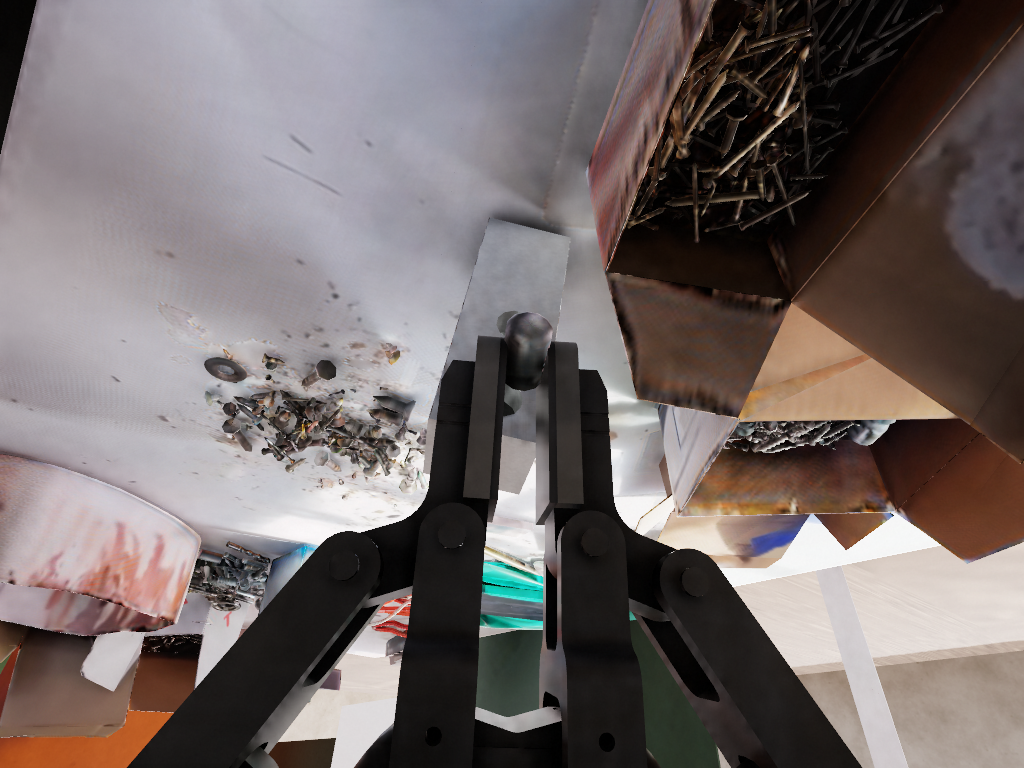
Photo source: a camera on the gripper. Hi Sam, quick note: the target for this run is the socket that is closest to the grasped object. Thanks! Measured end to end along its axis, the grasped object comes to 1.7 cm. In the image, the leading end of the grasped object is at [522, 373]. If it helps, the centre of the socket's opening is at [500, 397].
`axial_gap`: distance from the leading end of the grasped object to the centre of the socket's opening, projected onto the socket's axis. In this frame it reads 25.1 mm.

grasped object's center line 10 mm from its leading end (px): [526, 346]
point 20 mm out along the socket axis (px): [513, 353]
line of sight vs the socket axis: 36°
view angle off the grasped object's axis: 37°
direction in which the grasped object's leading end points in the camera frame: [-0.08, 0.58, 0.81]
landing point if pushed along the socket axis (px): [504, 427]

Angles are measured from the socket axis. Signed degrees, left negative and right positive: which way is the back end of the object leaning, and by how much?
-5°

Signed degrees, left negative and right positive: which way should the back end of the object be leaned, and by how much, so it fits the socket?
+5°

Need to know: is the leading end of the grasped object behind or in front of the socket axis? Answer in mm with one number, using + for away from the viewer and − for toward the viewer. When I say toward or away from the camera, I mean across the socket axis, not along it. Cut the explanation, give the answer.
-9.4

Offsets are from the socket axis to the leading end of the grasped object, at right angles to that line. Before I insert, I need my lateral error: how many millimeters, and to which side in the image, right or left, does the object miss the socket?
3.4 mm, right

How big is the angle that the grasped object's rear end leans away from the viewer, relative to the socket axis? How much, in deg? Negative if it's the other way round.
-1
